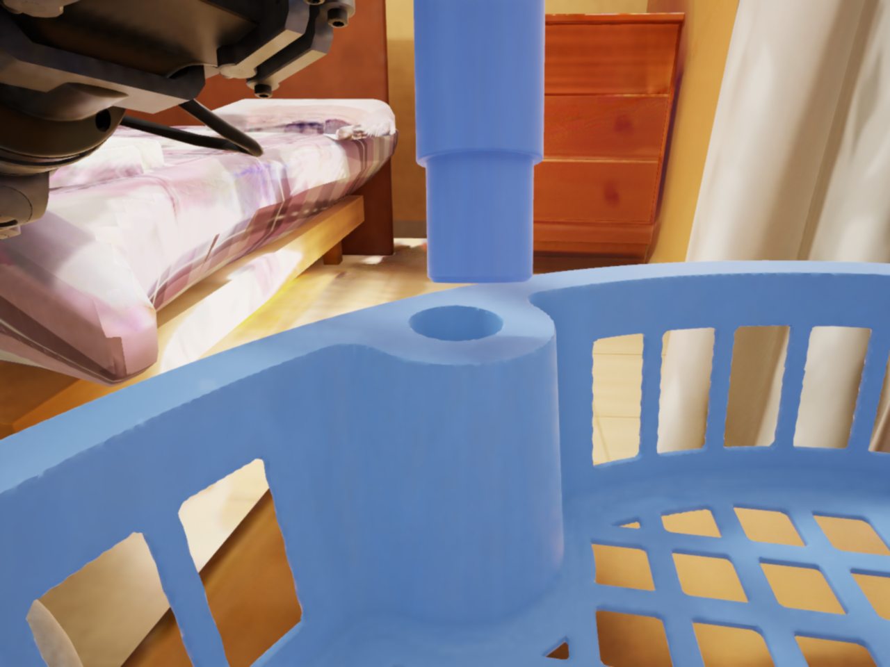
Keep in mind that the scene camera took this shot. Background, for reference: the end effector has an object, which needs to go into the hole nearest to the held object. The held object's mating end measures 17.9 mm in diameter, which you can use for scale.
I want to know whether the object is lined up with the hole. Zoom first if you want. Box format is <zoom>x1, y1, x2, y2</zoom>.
<zoom>250, 0, 760, 510</zoom>
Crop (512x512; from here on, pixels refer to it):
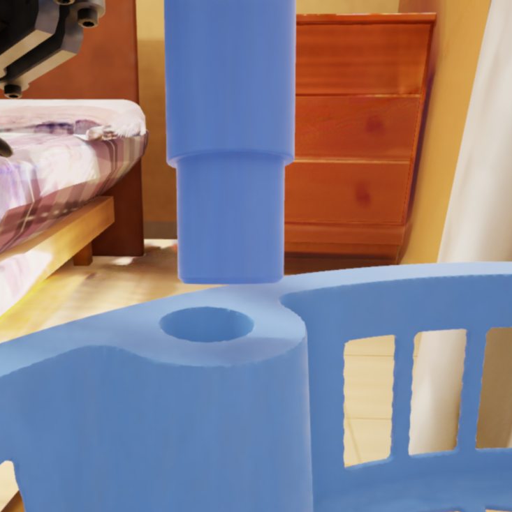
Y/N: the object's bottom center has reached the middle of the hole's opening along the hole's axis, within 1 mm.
no
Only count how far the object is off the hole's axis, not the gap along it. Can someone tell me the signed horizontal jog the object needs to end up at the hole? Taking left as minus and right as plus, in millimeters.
-4 mm
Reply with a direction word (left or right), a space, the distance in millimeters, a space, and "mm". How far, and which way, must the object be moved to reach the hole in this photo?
left 4 mm
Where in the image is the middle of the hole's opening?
(206, 323)
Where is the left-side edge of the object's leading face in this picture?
(178, 283)
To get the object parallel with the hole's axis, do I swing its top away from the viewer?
no
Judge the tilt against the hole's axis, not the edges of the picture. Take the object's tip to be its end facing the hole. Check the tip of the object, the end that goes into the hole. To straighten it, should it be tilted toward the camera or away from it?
Away from it
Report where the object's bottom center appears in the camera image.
(230, 282)
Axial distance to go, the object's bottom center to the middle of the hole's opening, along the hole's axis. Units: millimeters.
12 mm
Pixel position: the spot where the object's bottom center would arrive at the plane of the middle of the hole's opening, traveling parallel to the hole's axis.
(228, 346)
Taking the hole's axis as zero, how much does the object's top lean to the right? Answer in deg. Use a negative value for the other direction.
-1
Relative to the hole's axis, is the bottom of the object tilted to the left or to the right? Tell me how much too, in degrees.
right, 1°
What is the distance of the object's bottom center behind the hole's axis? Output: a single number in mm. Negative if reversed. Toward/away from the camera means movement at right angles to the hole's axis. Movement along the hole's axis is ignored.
-11
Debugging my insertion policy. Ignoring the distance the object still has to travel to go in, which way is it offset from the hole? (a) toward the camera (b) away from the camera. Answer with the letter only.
a
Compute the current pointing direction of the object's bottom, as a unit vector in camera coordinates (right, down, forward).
[0.01, 0.99, 0.12]
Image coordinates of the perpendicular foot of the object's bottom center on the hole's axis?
(207, 265)
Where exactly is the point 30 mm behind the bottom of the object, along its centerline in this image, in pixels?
(229, 100)
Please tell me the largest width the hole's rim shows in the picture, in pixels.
94 px
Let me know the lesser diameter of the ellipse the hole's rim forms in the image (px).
35 px
